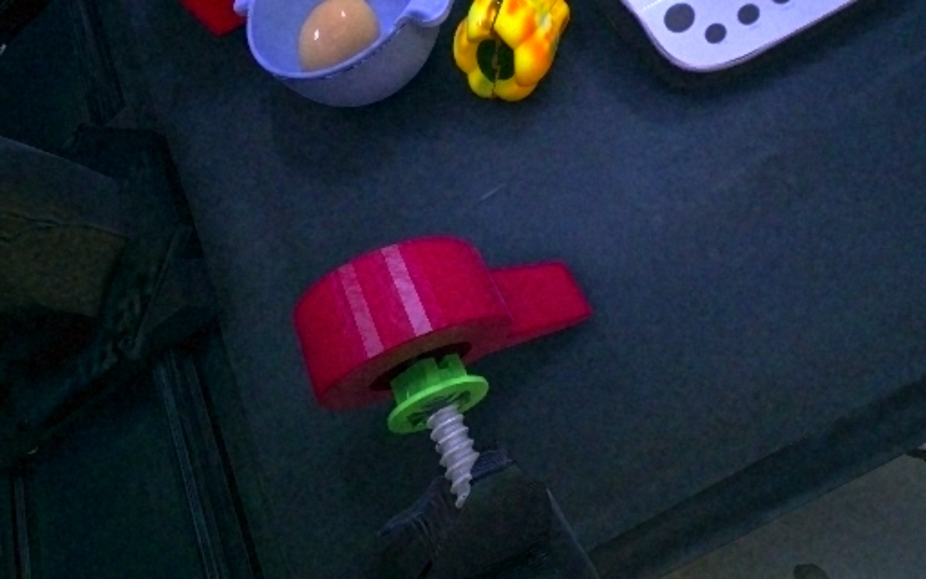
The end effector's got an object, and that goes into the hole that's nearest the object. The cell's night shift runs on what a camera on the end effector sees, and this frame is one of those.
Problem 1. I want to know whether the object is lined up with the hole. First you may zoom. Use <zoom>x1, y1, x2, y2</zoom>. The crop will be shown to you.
<zoom>260, 280, 530, 550</zoom>
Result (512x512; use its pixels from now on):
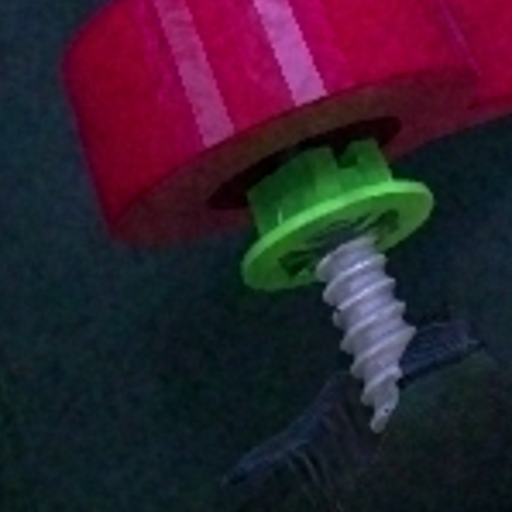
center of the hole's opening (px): (308, 165)
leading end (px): (316, 177)
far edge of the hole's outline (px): (315, 183)
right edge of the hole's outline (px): (402, 124)
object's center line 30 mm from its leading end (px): (381, 344)
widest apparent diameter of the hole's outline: 211 px
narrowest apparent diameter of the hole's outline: 46 px
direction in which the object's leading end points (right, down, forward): [-0.39, -0.77, 0.50]
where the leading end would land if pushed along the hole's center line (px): (310, 162)
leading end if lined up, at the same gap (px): (314, 179)
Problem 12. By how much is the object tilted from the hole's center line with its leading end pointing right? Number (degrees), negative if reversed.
+1
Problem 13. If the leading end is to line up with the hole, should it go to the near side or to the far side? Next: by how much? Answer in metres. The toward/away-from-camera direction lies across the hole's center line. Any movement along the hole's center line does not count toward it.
Hard to tell from this view: somewhere between 0.0060 m to the near side and 0.0070 m to the far side. I'd look again from closer, or from another side.
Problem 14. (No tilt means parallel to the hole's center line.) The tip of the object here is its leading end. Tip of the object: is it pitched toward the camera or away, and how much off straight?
Away, 10°
